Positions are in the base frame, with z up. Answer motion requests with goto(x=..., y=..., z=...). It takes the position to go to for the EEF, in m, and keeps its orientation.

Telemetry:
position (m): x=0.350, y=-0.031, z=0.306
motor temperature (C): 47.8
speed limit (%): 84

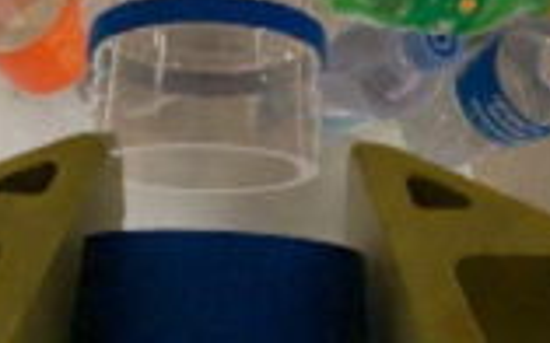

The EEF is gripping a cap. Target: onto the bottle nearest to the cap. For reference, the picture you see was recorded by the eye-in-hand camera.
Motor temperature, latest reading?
47.8 C
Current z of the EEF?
0.306 m
